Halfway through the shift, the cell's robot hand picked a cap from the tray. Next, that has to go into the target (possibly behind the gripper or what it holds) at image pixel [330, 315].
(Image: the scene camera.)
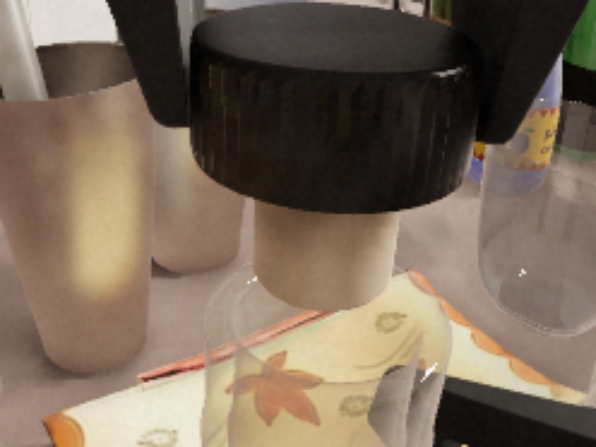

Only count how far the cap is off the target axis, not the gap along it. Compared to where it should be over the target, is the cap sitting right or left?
left
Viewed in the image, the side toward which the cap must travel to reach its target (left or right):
Right
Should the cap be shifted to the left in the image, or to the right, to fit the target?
It should be shifted to the right.
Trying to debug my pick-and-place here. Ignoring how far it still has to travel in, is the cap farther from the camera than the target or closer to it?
Closer
